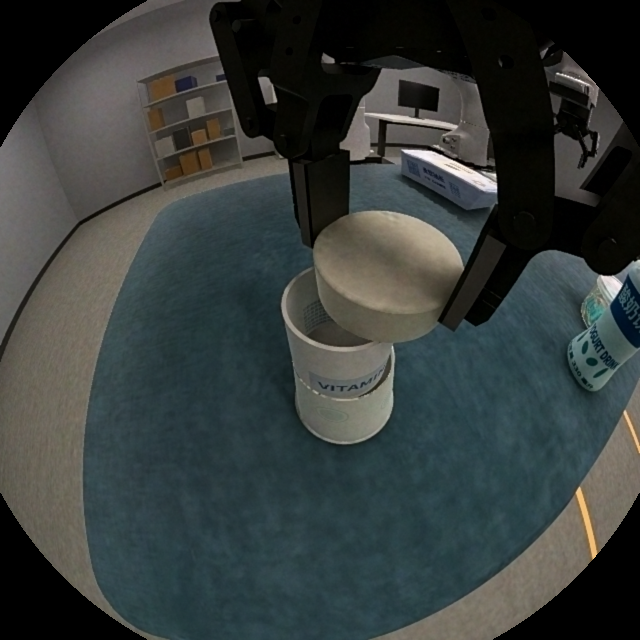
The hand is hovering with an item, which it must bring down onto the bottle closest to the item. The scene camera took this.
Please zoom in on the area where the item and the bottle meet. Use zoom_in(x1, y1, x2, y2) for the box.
zoom_in(240, 150, 550, 460)
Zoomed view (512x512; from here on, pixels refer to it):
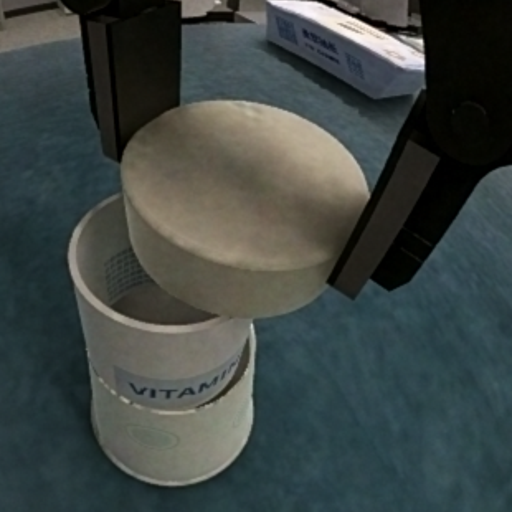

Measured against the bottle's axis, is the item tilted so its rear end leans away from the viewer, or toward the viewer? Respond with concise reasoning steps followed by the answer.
Lower end at (237,224)
10 mm back along its center line: (243,194)
If it were straight, that would be at (243,192)
The difference has a component of 2.0 px toward the viewer
At about 2.69 px/mm, that's 2.0 / 2.69 = 0.7 mm
Its rear end leans asin(0.7 / 10) = 4° that way, so its lower end points away from the viewer
So: toward

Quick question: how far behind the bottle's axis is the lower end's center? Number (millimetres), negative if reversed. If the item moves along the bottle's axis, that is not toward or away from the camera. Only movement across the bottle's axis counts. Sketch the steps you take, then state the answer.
Lower end at (237,224), bottle at (169,245)
Gap along the axis ≈ 3.0 mm
Pushed straight on, it lands at (236,232)
Its miss has a component of 21.7 px away from the viewer
Scale that way ≈ 2.88 px/mm
Offset = 21.7 / 2.88 = 7.5 mm
So: 7.5

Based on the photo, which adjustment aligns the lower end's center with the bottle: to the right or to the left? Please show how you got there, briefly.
Lower end at (237,224), bottle at (169,245)
Gap along the axis ≈ 3.0 mm
Pushed straight on, it lands at (236,232)
Its miss has a component of 64.2 px to the right
Scale that way ≈ 4.1 px/mm
Offset = 64.2 / 4.1 = 15.7 mm
So: left
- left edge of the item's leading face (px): (131,210)
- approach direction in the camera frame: [0.04, 0.63, 0.77]
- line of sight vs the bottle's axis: 44°
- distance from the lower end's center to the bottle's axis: 17.4 mm
